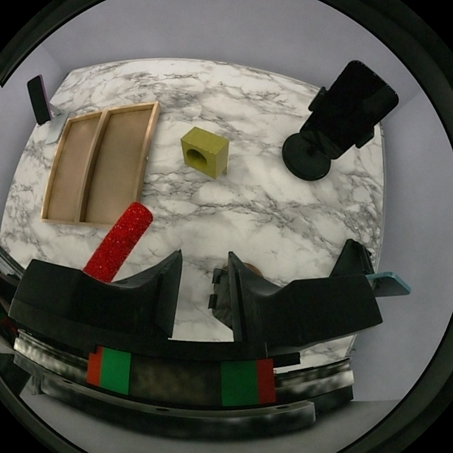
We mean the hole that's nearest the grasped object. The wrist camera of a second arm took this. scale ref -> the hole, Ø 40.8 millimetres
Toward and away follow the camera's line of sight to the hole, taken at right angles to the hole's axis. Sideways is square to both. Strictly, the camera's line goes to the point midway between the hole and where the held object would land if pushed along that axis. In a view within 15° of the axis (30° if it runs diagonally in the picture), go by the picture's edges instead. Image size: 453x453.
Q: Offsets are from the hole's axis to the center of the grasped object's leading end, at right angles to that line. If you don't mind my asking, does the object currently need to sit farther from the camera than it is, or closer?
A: closer
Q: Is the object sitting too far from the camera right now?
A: Yes
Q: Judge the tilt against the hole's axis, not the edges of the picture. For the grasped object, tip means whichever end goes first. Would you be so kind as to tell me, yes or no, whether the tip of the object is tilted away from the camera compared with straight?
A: Yes
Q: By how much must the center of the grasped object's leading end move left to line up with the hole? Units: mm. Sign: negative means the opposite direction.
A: -8.9
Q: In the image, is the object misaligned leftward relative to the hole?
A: Yes
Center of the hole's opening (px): x=196, y=159
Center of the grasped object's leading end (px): x=143, y=210
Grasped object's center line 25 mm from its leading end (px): x=132, y=224
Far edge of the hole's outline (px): x=192, y=163
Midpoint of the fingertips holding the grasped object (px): x=83, y=291
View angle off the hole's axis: 59°
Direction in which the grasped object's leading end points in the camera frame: [0.41, -0.76, 0.50]
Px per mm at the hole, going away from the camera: 0.3
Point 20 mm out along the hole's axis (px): x=188, y=167
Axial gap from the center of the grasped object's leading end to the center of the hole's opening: 112.2 mm
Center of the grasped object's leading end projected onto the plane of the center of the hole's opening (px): x=190, y=158
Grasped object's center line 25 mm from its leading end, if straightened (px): x=132, y=224
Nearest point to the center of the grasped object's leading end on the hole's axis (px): x=148, y=213
